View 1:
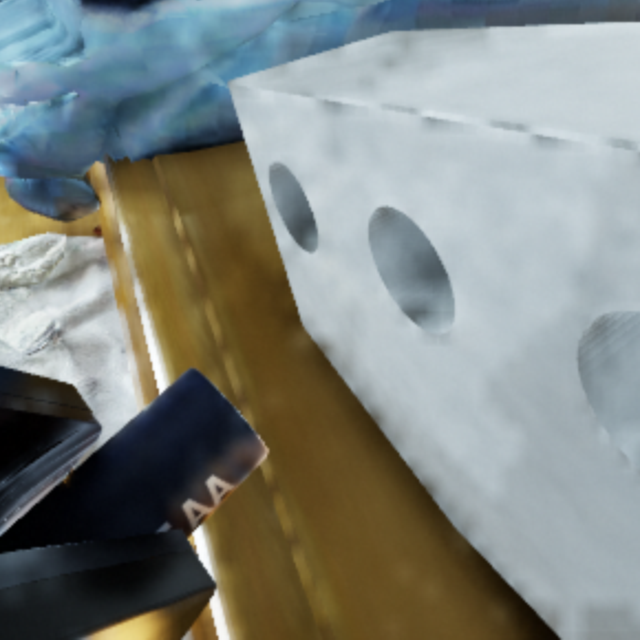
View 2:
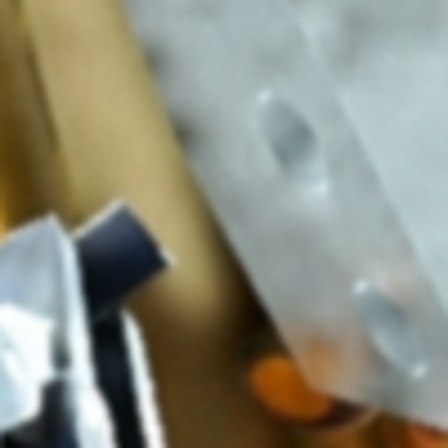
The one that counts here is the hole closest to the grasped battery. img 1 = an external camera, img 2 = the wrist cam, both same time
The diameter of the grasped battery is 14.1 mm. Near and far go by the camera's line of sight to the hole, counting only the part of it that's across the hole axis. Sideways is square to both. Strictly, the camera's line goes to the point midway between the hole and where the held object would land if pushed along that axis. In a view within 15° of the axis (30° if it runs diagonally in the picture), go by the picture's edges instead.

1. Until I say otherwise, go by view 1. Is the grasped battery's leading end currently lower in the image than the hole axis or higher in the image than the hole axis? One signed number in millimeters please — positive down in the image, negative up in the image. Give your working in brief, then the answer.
Leading end at (232, 407), hole at (408, 270)
Gap along the axis ≈ 29.0 mm
Pushed straight in, it lands at (418, 300)
Its miss has a component of 30.6 px down in the image
Scale that way ≈ 7.06 px/mm
Offset = 30.6 / 7.06 = 4.3 mm
Answer: 4.3
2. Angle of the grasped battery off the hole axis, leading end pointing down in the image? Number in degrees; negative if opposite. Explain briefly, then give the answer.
Leading end at (232, 407)
10 mm back along its center line: (163, 473)
If it were straight, that would be at (150, 454)
The difference has a component of 23.2 px down in the image
At about 9.01 px/mm, that's 23.2 / 9.01 = 2.6 mm
Its back end leans asin(2.6 / 10) = 15° that way, so its leading end points up in the image
Answer: -15
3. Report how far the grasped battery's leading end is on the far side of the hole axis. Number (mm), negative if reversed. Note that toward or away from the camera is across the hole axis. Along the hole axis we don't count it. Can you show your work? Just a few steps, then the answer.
View 1: leading end at (232, 407), hole at (408, 270)
View 2: leading end at (149, 230), hole at (291, 142)
Let g be the gap along the axis, d the offset away from view 1's camera, and s the offset downward in view 1
s ≈ 4.3 mm
In view 1 it looks 26.8 mm out along the axis: 0.9 g + 0.44 d - 0.01 s = 26.8
In view 2 it looks 0.3 mm across the axis (down is positive): -0.9 d + 0.44 s = 0.3
Solving: g = 29.0 mm, d = 1.8 mm
Answer: 1.8
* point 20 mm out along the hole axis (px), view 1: (283, 338)
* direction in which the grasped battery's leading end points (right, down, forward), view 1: [0.67, -0.59, 0.46]
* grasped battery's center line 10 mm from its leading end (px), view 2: (102, 265)
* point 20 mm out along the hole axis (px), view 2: (198, 199)
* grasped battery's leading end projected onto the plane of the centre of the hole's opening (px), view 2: (283, 149)
